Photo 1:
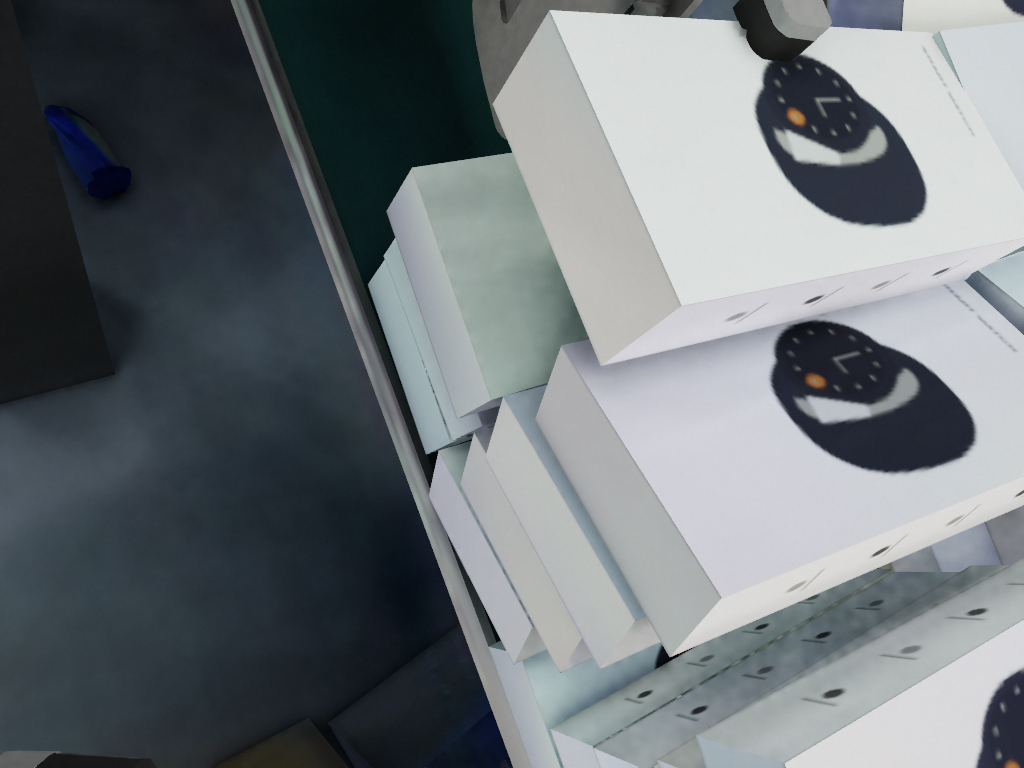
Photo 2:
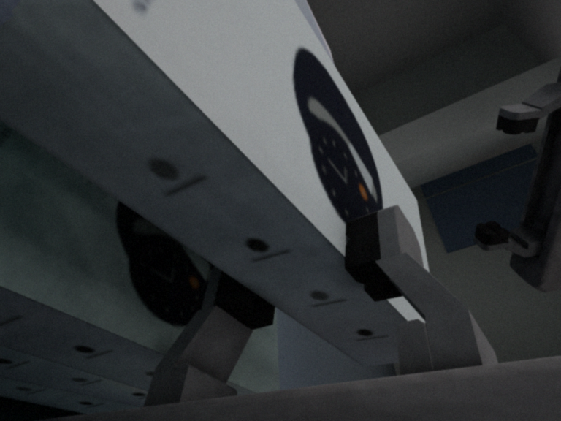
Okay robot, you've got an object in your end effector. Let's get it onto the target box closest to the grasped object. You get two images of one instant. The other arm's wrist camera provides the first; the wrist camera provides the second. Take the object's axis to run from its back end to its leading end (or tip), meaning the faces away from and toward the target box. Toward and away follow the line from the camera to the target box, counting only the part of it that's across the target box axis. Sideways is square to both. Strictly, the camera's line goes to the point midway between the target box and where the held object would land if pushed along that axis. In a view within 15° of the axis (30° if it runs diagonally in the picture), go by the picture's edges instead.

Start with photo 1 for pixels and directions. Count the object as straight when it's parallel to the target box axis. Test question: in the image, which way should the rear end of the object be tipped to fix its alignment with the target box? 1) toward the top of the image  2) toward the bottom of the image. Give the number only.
2

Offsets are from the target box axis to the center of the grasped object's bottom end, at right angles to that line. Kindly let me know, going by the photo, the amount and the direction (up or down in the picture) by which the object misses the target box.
Down, 9.8 mm

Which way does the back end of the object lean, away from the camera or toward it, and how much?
Away from the camera, 7.5 degrees.

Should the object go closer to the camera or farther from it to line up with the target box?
Closer

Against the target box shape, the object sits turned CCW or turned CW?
CW

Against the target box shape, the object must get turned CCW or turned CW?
CCW
